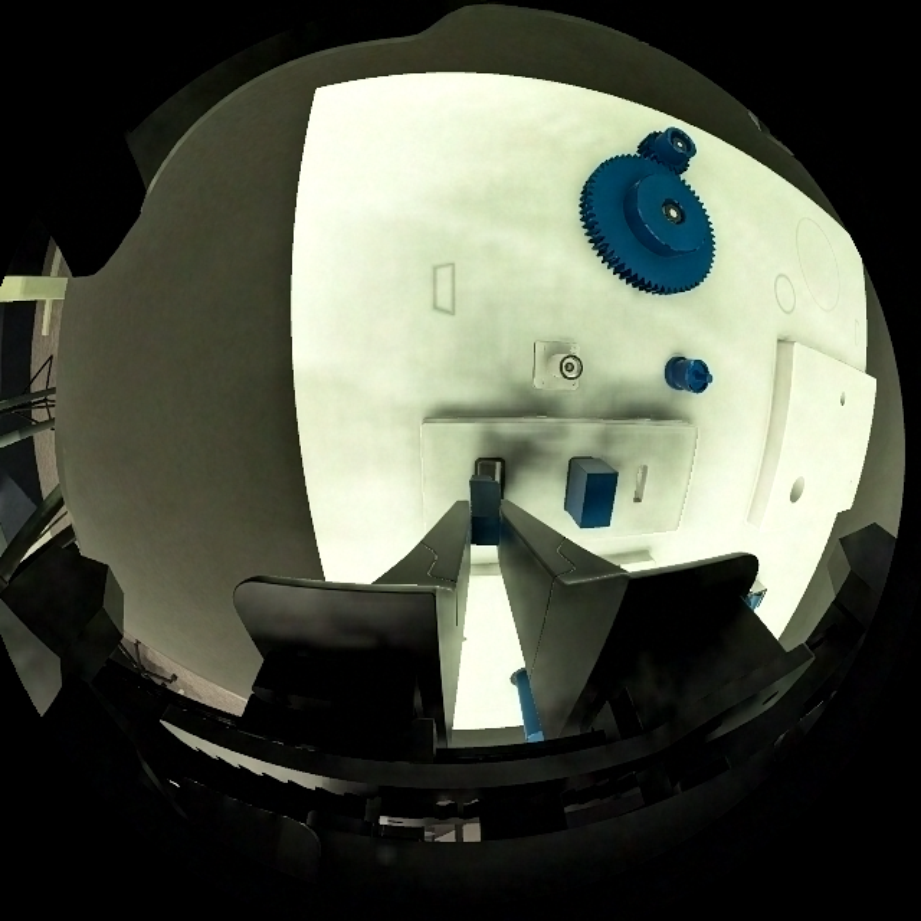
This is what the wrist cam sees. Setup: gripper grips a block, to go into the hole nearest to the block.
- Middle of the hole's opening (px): (489, 487)
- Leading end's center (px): (479, 498)
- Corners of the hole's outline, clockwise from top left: (479, 462), (500, 462), (498, 510), (478, 511)
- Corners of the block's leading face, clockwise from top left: (471, 474), (490, 475), (486, 521), (468, 521)
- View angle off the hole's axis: 23°
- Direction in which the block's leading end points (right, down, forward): [-0.03, -0.28, 0.96]
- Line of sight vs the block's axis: 23°
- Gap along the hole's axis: 2.1 mm
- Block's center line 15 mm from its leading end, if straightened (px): (482, 517)
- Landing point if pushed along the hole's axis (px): (478, 496)

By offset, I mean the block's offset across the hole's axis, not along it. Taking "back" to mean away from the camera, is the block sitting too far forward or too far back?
too far back

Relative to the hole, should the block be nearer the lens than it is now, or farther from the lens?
Nearer

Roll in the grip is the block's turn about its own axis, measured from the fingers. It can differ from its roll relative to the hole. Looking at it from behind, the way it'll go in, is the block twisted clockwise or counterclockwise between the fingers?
clockwise

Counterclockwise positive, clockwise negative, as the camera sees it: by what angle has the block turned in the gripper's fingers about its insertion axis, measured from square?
-3°

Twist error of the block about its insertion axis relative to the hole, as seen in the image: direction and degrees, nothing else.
clockwise 3°

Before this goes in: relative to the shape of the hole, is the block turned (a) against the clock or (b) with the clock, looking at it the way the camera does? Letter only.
b
